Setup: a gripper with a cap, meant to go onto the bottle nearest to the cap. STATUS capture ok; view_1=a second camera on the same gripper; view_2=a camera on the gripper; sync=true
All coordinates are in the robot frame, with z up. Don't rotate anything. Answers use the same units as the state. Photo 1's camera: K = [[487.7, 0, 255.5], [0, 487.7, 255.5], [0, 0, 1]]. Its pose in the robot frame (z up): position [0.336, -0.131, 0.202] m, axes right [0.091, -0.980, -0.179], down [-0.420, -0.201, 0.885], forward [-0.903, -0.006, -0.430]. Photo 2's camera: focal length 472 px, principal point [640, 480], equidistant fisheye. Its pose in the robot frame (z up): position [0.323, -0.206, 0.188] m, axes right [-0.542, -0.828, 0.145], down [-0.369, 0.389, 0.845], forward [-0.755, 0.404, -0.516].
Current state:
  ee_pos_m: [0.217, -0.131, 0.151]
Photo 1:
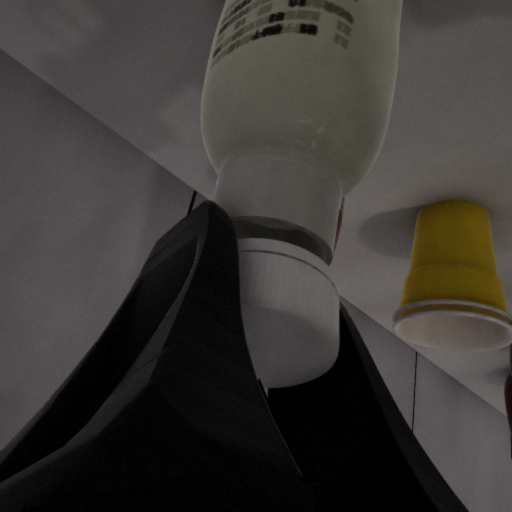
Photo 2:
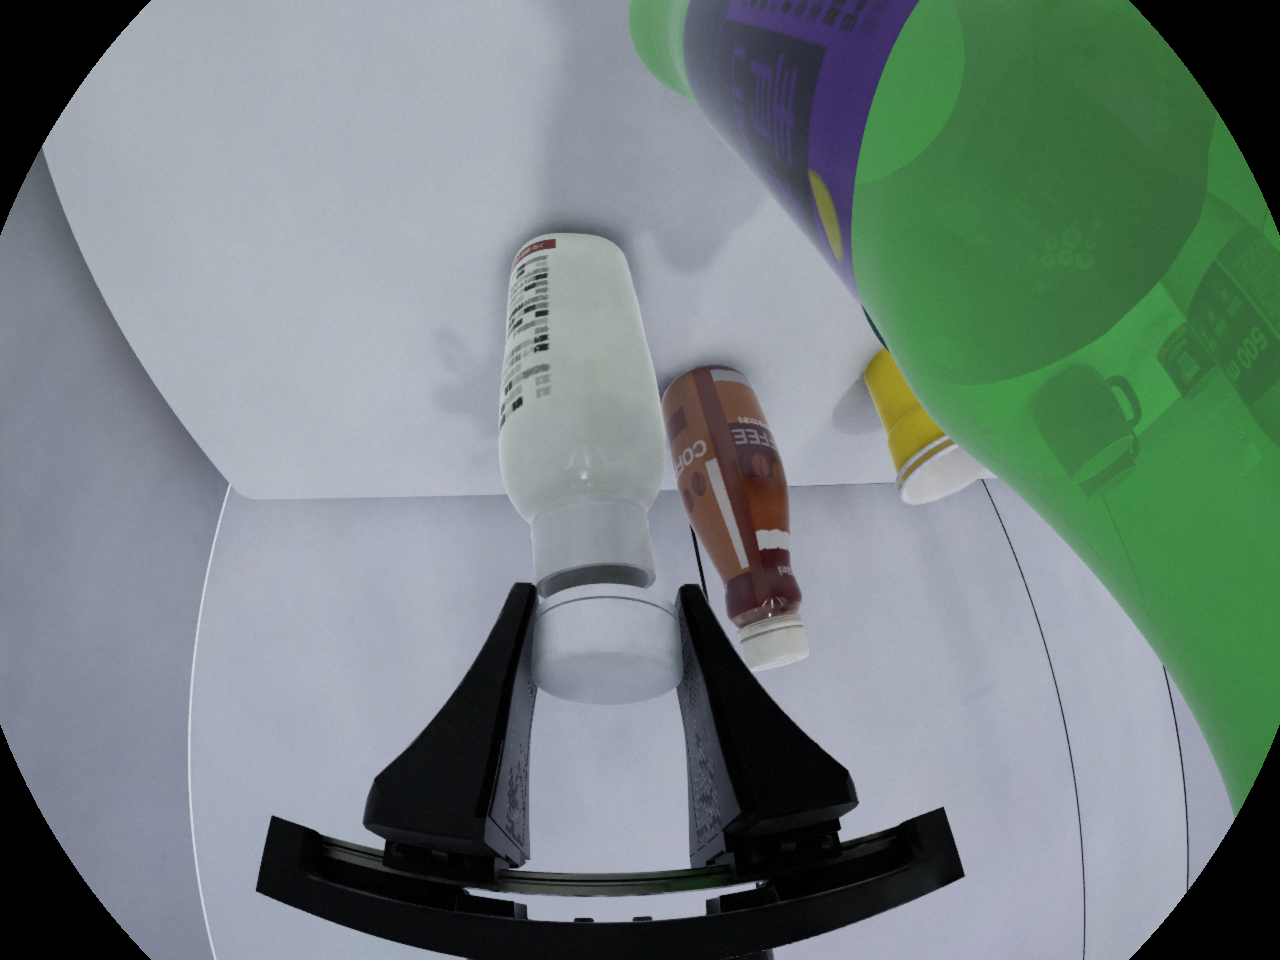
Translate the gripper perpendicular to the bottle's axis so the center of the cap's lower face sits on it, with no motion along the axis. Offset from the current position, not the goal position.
[0.002, 0.000, 0.000]
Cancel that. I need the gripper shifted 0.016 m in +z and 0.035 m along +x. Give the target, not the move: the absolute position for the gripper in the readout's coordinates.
[0.252, -0.131, 0.167]
